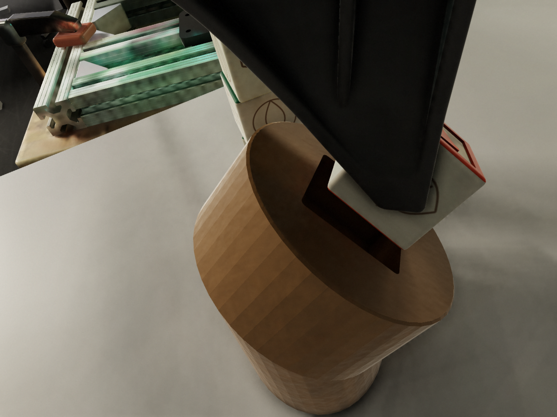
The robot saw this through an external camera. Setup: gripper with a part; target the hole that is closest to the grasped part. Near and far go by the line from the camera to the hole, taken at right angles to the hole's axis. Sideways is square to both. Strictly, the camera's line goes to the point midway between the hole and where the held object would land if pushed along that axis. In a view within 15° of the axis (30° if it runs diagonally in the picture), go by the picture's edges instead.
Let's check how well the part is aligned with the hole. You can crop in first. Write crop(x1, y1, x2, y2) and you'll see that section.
crop(240, 120, 430, 310)
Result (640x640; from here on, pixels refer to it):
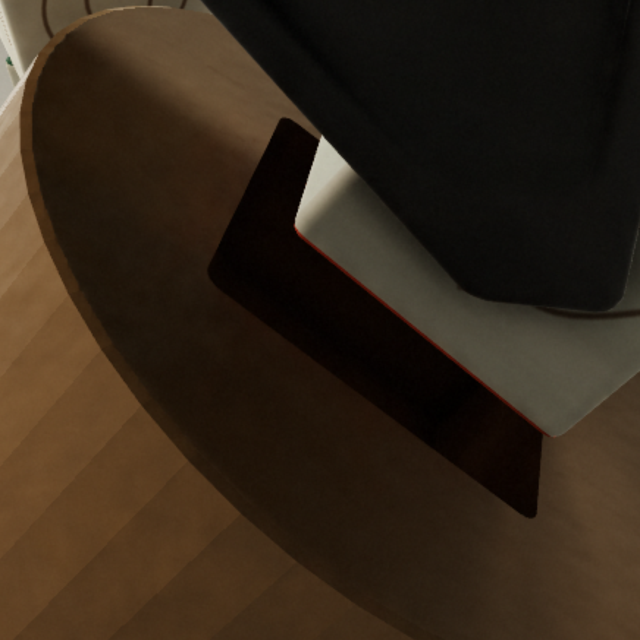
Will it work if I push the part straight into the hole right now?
Not yet. Tilt the part's back end 4.7° toward the viewer, pivoting on its leading end. Then slide it straight in.
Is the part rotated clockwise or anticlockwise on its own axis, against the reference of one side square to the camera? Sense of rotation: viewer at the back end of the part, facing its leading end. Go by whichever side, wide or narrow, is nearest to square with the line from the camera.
Anticlockwise
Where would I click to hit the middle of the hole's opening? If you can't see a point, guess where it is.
[397, 299]
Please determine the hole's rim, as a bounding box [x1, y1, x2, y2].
[203, 111, 551, 527]
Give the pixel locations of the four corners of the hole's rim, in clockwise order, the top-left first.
[281, 111], [551, 317], [537, 527], [203, 277]
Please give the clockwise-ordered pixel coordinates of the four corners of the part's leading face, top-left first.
[323, 108], [546, 293], [555, 450], [285, 232]
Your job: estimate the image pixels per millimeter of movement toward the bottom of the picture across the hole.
10.6
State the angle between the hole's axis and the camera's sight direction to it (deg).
63.3°
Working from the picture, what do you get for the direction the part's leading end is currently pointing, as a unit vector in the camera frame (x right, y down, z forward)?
[-0.59, 0.64, 0.49]
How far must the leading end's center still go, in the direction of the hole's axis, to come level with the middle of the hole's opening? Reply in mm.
5 mm
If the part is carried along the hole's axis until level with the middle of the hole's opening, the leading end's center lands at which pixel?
[397, 298]
